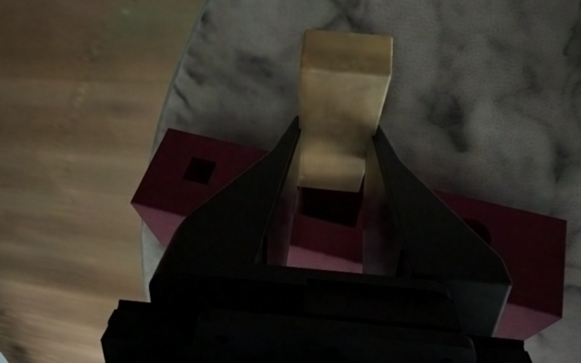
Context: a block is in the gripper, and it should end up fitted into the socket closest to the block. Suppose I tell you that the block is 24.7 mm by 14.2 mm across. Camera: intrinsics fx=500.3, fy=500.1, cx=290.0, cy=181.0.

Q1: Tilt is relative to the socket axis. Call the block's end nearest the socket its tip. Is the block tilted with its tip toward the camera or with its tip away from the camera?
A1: It's tilted 3° with its tip away from the camera.
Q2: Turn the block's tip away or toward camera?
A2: toward
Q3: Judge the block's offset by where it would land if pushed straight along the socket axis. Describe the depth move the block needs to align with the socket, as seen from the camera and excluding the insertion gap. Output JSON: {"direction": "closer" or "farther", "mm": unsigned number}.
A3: {"direction": "closer", "mm": 10.0}
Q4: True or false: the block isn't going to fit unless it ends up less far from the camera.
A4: True
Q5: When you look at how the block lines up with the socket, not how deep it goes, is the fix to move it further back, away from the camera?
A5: No
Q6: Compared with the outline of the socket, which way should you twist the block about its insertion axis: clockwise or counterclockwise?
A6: Twist it clockwise.
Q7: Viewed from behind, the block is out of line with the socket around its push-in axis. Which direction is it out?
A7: Counterclockwise
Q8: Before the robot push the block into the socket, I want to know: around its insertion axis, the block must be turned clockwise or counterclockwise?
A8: Clockwise
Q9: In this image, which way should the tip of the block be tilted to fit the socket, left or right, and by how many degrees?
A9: Right, 3 degrees
